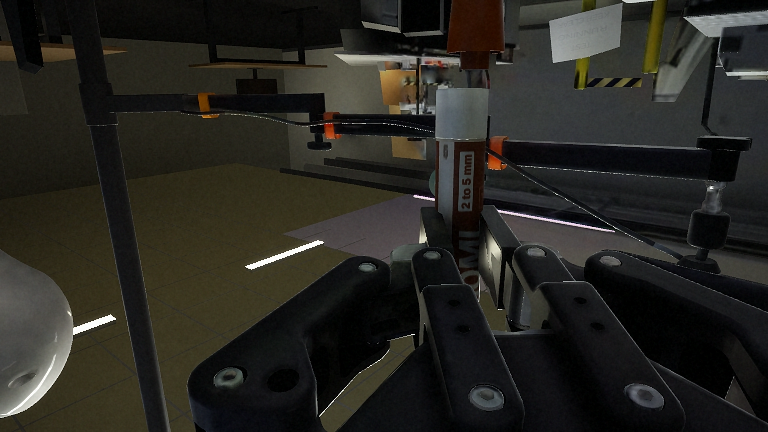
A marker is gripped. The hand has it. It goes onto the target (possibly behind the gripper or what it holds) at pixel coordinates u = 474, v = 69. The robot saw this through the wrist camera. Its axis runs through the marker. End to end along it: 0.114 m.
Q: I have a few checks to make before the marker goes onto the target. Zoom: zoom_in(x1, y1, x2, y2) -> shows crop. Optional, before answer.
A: zoom_in(400, 60, 550, 210)
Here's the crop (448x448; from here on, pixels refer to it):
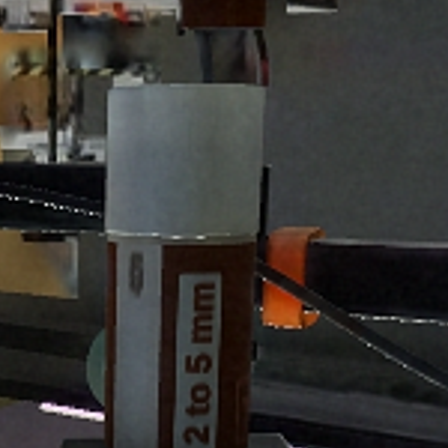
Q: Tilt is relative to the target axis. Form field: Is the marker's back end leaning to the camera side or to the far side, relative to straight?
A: The back end leans 3° to the camera side.
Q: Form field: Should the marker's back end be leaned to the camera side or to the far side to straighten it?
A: The back end should be leaned 3° to the far side.
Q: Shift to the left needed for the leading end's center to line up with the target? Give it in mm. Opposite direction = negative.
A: -3.9
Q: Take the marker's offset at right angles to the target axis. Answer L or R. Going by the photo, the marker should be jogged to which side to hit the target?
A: R
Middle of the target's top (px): (222, 28)
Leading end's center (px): (185, 87)
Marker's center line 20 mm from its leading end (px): (180, 261)
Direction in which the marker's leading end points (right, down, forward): [-0.01, -0.97, -0.23]
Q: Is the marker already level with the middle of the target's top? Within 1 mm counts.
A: No
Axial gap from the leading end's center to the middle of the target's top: 6.2 mm
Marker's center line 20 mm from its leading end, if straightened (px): (180, 261)
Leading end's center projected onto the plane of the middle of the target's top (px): (187, 30)
